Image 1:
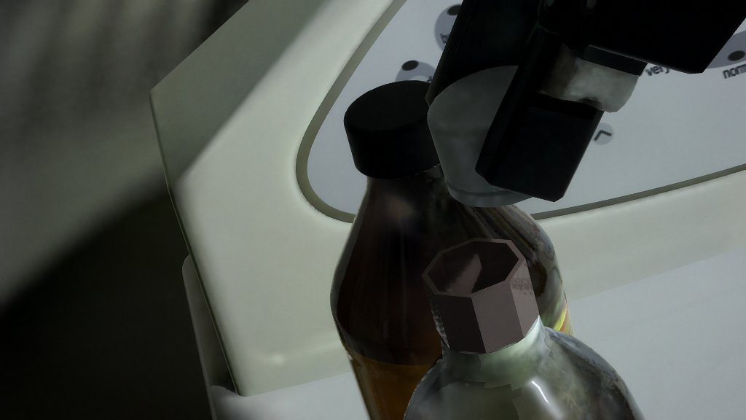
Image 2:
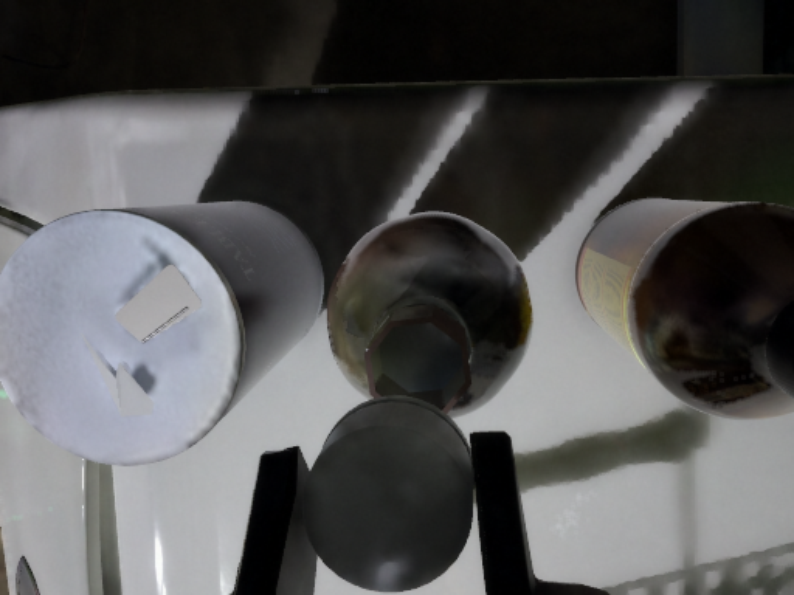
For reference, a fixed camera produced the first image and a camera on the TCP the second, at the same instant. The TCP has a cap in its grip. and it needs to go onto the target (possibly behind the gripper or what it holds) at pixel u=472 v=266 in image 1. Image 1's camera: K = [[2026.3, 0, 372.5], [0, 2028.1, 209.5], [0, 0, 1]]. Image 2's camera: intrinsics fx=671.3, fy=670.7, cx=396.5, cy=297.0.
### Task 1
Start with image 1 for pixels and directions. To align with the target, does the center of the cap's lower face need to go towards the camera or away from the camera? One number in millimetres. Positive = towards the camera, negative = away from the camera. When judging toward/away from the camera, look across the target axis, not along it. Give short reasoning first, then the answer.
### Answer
Image 1: leading end at [510, 169], target at [472, 266]
Image 2: leading end at [396, 470], target at [417, 369]
Let g be the gap along the axis, d the offset away from image 1's camera, and s the offset to the right in image 1
s ≈ 14.5 mm
In image 1 it looks 19.7 mm out along the axis: 0.84 g + 0.55 d - 0.01 s = 19.7
In image 2 it looks 0.2 mm across the axis (right is positive): 0.99 d + 0.1 s = 0.2
Solving: g = 24.5 mm, d = -1.3 mm
Final answer: -1.3
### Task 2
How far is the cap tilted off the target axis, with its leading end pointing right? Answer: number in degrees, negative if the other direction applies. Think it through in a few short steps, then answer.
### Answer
Leading end at [510, 169]
20 mm back along its center line: [487, 98]
If it were straight, that would be at [492, 97]
The difference has a component of 5.5 px left
At about 4.36 px/mm, that's 5.5 / 4.36 = 1.3 mm
Its tail end leans asin(1.3 / 20) = 4° that way, so its leading end points right
Final answer: 4
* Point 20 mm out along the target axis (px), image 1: [454, 198]
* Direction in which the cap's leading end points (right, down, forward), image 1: [0.30, 0.81, 0.51]
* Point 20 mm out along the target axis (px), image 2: [411, 395]
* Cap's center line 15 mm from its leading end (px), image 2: [390, 501]
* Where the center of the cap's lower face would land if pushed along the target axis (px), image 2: [405, 427]
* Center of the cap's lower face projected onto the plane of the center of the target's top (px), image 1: [531, 254]
